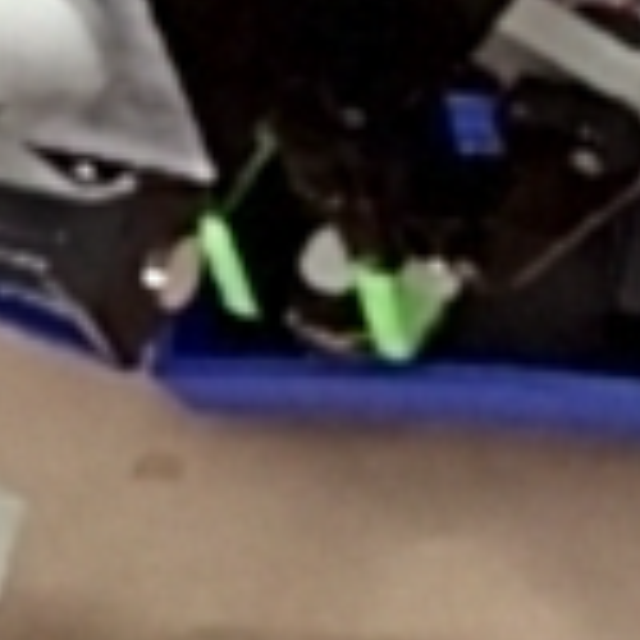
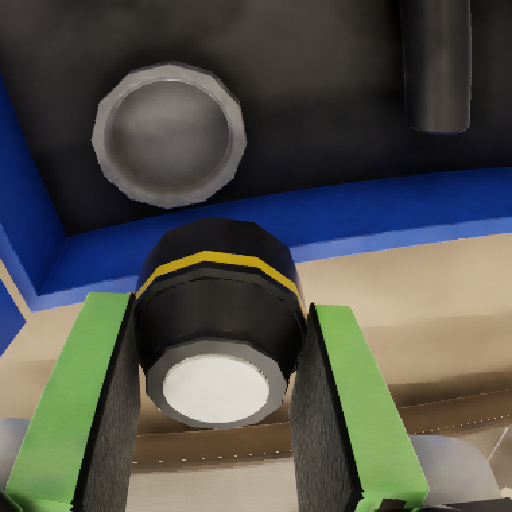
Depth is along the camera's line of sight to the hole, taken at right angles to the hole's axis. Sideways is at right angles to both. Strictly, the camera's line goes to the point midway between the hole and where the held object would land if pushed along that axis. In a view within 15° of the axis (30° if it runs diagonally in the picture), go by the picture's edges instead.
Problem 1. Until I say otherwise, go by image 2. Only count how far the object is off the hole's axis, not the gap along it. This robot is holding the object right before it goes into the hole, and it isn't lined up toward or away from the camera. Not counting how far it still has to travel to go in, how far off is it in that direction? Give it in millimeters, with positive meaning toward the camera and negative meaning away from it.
-10.2 mm
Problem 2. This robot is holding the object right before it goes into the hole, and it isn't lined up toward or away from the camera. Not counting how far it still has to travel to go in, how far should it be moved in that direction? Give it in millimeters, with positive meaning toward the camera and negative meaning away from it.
+10.2 mm
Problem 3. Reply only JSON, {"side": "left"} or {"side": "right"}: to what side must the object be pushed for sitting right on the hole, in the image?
{"side": "left"}
